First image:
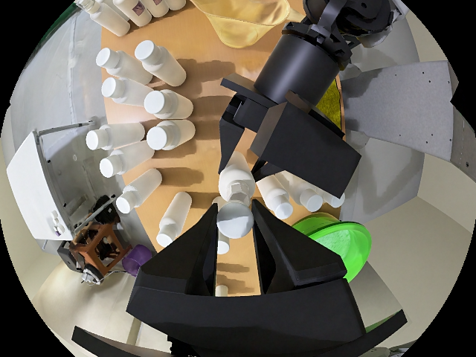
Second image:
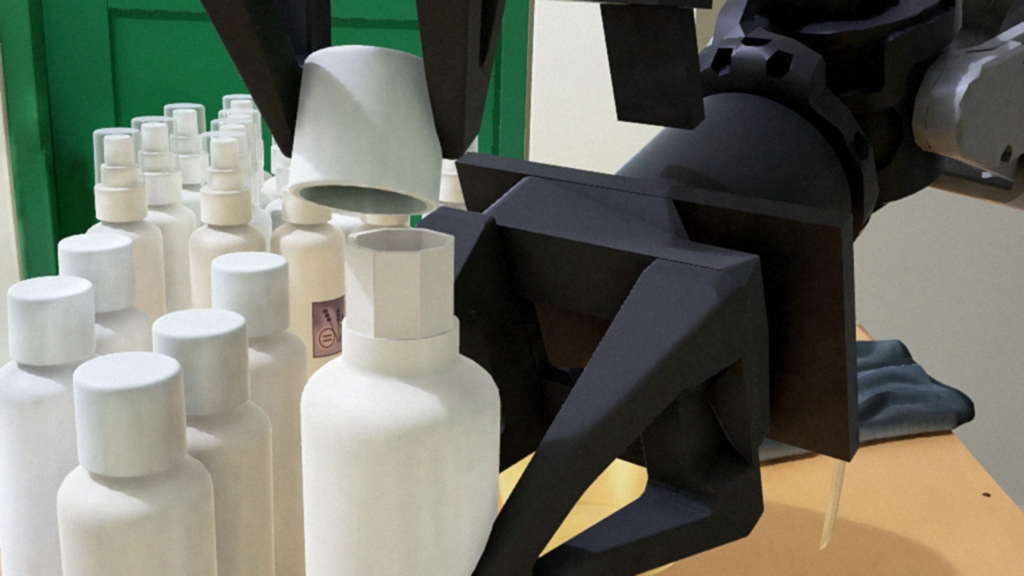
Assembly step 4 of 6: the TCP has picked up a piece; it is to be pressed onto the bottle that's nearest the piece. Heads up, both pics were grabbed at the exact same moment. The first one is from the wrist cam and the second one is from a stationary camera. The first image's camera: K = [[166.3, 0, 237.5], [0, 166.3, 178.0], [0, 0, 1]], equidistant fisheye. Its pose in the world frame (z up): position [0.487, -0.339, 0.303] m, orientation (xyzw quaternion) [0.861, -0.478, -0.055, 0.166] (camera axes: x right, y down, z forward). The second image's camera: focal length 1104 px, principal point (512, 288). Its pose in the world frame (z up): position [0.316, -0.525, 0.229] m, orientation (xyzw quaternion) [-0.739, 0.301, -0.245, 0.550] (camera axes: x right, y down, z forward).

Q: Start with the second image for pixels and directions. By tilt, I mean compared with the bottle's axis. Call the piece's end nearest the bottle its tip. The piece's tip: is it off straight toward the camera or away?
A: Toward, by 23°.

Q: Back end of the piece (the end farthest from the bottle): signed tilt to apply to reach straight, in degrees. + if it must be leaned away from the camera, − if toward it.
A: -23°

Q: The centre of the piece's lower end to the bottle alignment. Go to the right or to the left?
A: Right

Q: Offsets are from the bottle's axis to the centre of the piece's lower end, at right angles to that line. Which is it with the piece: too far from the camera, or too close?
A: Too close to the camera, 6.4 mm.

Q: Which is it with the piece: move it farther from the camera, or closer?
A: Move it farther from the camera, 6.4 mm.

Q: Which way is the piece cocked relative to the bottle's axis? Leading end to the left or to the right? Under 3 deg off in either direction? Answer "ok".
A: Left

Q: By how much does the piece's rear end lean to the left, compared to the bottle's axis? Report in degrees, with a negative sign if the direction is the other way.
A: -6

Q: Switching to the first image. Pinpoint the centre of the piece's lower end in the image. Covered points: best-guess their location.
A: (234, 215)

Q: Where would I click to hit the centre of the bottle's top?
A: (239, 201)

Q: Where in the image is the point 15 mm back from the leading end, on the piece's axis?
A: (235, 218)

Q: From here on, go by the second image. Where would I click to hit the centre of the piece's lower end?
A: (363, 200)

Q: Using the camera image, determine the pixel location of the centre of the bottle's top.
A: (401, 239)

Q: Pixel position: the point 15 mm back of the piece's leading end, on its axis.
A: (372, 113)

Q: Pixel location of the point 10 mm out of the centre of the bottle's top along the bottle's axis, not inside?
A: (401, 183)

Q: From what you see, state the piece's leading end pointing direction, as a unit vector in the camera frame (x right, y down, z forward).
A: [-0.08, 0.99, -0.13]

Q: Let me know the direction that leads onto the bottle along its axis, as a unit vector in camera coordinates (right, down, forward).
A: [-0.03, 0.96, 0.27]

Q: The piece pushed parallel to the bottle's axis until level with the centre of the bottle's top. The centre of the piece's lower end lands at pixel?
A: (363, 248)

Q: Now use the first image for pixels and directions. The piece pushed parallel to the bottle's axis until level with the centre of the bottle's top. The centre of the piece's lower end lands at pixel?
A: (234, 210)

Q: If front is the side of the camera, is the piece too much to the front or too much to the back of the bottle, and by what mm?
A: Too much to the back, 7.6 mm.
